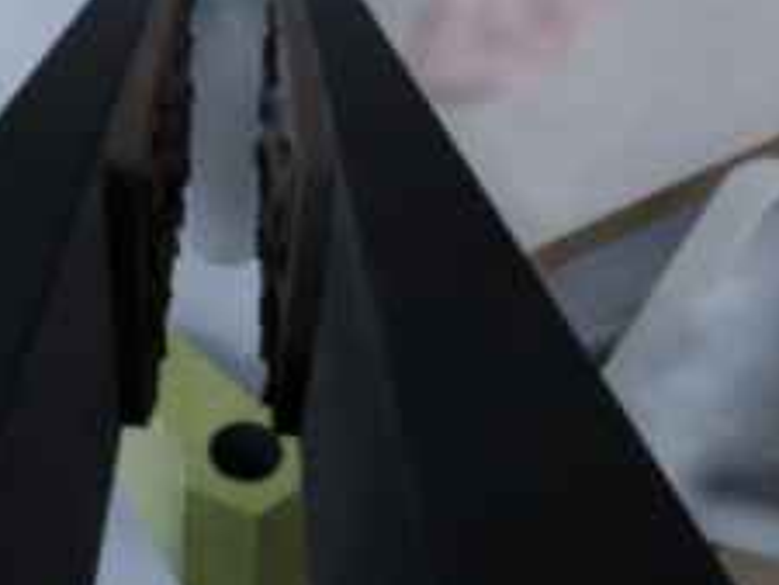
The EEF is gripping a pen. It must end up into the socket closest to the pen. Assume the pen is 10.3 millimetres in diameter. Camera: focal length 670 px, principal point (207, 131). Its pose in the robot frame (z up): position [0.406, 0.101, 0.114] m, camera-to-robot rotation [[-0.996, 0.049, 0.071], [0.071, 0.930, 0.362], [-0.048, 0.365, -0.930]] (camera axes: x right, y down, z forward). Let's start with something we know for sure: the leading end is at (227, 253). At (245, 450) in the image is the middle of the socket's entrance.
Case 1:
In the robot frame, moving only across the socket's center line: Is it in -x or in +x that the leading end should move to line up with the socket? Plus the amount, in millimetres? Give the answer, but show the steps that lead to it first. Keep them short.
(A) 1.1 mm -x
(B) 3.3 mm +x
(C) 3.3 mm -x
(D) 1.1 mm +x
Move right ≈ 3.3 mm, along [-1.00, 0.07, 0.01]
Move away from the camera ≈ 0.0 mm, along [-0.01, 0.00, -1.00]
x: 3.3 × -1.0 + 0.0 × -0.01 = -3.3 mm
=> C

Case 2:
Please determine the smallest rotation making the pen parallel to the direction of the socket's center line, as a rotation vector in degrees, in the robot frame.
[2, 0, 0]

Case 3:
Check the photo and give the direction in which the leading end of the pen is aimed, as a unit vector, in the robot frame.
[0.08, 1.00, -0.03]

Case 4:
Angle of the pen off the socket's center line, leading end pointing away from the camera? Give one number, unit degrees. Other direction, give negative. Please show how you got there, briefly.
If it were straight, the pen would be seen about 58° from end-on
It's seen about 56° from end-on
Its tail end leans 58 - 56 = 2° towards the camera, so its leading end points away from the camera
=> +2
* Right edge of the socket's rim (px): (281, 451)
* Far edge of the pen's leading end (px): (228, 234)
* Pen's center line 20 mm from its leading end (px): (230, 115)
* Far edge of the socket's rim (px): (245, 422)
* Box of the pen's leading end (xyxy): [192, 235, 261, 273]
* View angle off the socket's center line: 43°
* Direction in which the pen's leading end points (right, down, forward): [-0.01, 0.92, 0.39]

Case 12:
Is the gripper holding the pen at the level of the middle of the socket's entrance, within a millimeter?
No
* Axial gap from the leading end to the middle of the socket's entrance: 34.7 mm
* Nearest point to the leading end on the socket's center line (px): (251, 254)
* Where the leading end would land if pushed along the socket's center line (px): (224, 449)
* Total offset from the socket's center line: 3.3 mm
